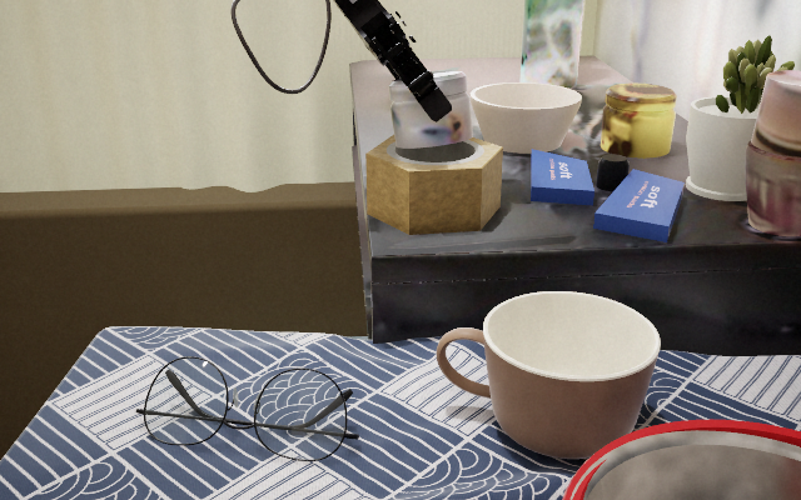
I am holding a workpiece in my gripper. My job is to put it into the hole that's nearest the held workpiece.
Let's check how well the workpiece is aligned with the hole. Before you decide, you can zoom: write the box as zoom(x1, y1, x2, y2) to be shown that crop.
zoom(350, 70, 480, 200)
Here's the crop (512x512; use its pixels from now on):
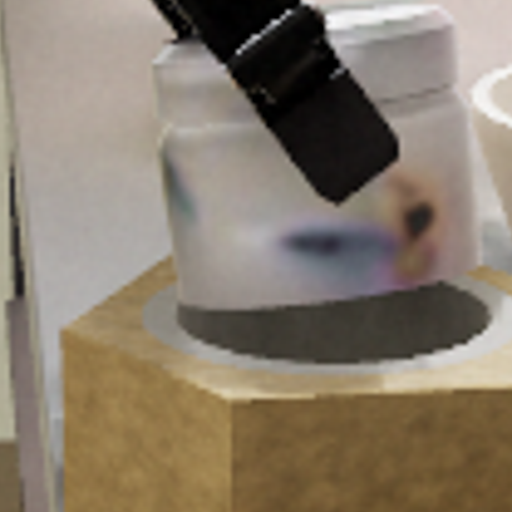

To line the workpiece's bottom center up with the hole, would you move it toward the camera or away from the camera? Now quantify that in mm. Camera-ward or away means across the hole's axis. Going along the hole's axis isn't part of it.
Hard to tell from this view: somewhere between 6.0 mm toward and 8.0 mm away. A closer look or another angle would help.

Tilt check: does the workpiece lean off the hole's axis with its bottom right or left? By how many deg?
right, 8 degrees

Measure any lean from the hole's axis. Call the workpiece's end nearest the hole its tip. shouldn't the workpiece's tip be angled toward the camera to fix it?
no

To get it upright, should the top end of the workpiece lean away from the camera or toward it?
toward

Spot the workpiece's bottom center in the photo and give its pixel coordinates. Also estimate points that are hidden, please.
[331, 280]

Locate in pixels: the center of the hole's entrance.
[333, 314]

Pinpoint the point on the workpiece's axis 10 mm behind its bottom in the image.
[325, 229]

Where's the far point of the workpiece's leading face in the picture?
[335, 260]

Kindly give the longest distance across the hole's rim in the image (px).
316 px

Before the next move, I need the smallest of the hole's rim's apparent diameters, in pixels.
96 px

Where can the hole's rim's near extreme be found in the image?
[332, 364]

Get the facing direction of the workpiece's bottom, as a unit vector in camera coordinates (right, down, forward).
[0.13, 0.96, 0.25]

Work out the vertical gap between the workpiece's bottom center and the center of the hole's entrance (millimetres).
6.7 mm

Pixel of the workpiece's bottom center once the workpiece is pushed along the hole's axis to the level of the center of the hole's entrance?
[331, 313]

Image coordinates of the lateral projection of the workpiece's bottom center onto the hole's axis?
[333, 281]
